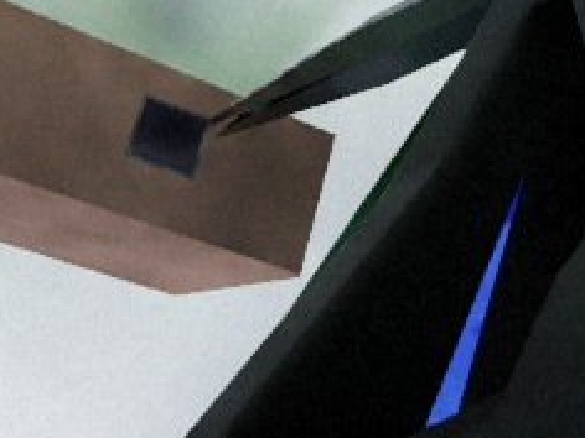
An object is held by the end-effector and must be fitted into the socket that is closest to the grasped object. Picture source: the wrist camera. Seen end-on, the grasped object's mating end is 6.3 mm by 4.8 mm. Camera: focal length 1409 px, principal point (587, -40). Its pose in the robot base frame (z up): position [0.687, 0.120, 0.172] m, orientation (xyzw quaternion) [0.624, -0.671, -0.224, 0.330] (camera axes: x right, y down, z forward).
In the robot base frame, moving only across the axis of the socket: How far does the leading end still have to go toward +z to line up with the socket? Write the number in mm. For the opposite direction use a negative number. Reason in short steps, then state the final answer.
Move toward the bottom of the picture ≈ -0.2 mm, along [-0.64, -0.19, 0.75]
Move further from the camera ≈ 5.2 mm, along [-0.37, -0.77, -0.51]
z: -0.2 × 0.75 + 5.2 × -0.51 = -2.8 mm
So: -2.8
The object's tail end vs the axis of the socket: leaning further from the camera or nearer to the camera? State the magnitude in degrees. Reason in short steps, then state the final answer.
Leading end at (226, 120)
50 mm back along its center line: (451, 16)
If it were straight, that would be at (440, 50)
The difference has a component of 22.1 px further from the camera
At about 6.95 px/mm, that's 22.1 / 6.95 = 3.2 mm
Its tail end leans asin(3.2 / 50) = 4° that way, so its leading end points nearer to the camera
So: 4° further
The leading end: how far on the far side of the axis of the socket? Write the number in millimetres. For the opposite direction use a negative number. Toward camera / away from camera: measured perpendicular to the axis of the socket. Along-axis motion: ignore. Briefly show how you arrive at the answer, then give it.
Leading end at (226, 120), socket at (169, 137)
Gap along the axis ≈ 27.2 mm
Pushed straight in, it lands at (139, 148)
Its miss has a component of 31.9 px nearer to the camera
Scale that way ≈ 6.19 px/mm
Offset = 31.9 / 6.19 = 5.2 mm
So: -5.2
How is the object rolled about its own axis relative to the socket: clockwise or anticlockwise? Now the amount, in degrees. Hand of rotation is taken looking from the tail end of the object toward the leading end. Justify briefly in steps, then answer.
Across its leading end, its midline runs from (220, 111) to (232, 129)
Matched to the socket, that would run from (216, 116) to (235, 123)
So it's rolled about 37° clockwise
So: 37° clockwise
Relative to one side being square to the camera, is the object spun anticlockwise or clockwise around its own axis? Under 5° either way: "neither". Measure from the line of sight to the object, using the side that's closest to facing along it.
Anticlockwise
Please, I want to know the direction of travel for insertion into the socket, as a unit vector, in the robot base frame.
[-0.68, 0.60, -0.42]
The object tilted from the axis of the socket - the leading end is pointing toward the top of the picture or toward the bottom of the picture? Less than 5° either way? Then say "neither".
neither
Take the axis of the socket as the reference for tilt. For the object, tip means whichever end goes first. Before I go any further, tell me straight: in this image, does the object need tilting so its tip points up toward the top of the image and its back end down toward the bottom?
Yes
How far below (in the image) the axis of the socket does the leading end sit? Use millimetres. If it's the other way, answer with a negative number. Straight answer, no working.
0.2
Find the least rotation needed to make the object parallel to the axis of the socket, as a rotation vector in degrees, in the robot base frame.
[-4, -4, 1]
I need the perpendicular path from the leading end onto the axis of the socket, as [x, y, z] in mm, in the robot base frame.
[-1.8, -4.0, -2.8]
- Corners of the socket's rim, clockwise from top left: (146, 97), (207, 121), (191, 176), (128, 153)
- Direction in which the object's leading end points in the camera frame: [-0.68, 0.31, 0.66]
